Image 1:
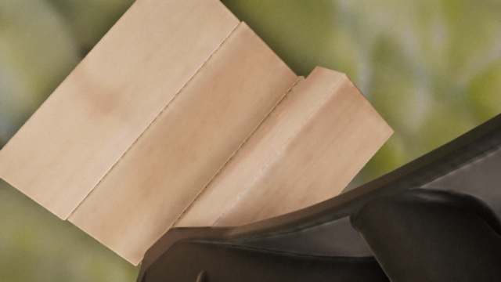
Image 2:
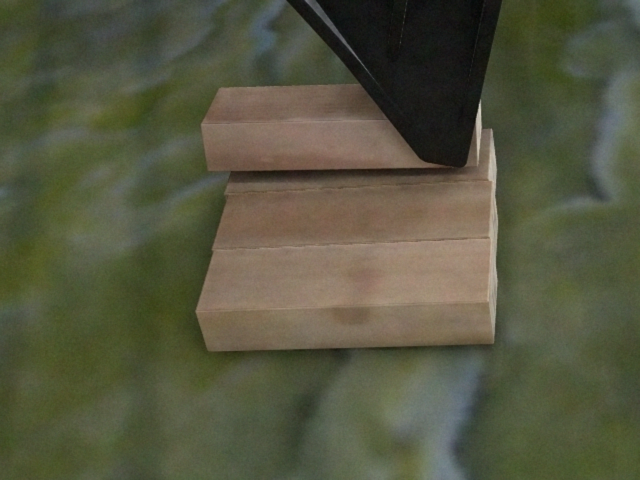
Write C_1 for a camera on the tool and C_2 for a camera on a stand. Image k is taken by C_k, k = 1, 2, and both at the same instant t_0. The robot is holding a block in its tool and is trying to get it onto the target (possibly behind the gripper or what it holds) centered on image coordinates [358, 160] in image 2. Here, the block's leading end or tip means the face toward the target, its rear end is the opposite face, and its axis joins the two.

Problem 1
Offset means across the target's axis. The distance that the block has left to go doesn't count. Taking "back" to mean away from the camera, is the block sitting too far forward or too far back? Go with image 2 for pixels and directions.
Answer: too far forward

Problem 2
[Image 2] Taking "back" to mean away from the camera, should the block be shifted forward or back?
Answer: back

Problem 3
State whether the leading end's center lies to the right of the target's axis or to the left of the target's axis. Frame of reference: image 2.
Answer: left

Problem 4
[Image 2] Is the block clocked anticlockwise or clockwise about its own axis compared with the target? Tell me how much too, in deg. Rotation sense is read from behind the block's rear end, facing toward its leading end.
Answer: anticlockwise, 1°

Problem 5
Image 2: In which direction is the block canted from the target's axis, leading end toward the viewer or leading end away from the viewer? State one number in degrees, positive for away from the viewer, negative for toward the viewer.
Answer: -9

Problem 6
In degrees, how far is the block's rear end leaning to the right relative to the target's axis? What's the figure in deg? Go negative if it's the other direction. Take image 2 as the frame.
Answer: 5

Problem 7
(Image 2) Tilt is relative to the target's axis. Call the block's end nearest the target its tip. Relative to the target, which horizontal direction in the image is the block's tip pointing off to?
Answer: Left
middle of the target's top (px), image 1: (251, 192)
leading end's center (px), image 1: (257, 187)
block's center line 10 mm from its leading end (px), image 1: (270, 202)
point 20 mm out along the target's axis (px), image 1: (270, 214)
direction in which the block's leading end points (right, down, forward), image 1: [-0.33, -0.30, 0.89]
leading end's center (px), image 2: (345, 149)
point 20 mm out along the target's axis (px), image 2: (347, 102)
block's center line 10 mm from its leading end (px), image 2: (342, 117)
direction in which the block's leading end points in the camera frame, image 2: [0.09, 0.86, 0.50]
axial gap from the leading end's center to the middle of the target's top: 5 mm
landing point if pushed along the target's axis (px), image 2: (348, 164)
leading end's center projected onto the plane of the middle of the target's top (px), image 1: (253, 183)
